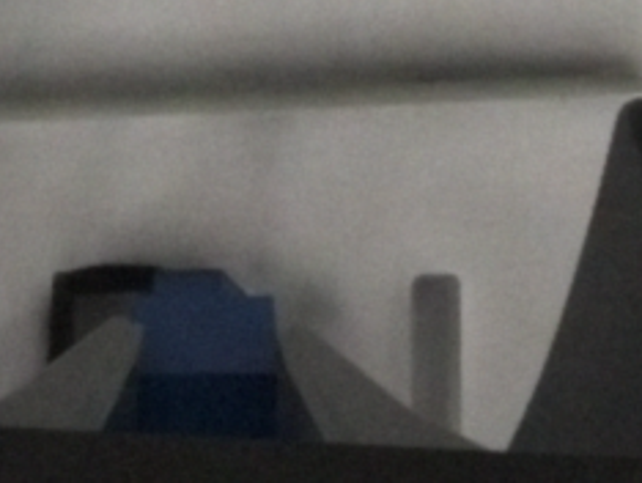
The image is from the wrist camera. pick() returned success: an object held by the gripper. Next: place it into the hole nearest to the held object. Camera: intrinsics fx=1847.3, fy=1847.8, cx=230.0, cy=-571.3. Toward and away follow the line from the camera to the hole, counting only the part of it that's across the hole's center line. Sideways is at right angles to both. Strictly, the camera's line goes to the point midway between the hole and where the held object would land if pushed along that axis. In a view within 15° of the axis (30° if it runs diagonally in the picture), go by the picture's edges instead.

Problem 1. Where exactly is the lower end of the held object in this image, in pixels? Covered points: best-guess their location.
[206, 371]

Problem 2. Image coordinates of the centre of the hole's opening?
[127, 402]

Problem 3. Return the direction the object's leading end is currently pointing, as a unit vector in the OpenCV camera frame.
[0.00, 0.07, 1.00]

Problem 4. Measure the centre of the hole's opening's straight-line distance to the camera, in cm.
18.5 cm

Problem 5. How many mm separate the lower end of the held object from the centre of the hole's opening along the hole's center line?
2.5 mm

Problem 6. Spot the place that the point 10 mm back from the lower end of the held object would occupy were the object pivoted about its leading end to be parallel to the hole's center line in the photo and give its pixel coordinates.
[232, 413]

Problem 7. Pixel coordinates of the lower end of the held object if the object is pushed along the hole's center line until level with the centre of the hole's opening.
[200, 361]

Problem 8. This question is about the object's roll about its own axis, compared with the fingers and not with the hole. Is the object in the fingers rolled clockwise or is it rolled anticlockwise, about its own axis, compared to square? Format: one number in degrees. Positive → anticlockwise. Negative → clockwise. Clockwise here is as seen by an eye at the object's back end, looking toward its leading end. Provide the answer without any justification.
3

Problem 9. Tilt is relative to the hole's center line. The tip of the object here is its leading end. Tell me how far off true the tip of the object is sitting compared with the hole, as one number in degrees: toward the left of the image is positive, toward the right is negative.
-13°

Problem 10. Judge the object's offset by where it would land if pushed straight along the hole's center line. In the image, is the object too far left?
No
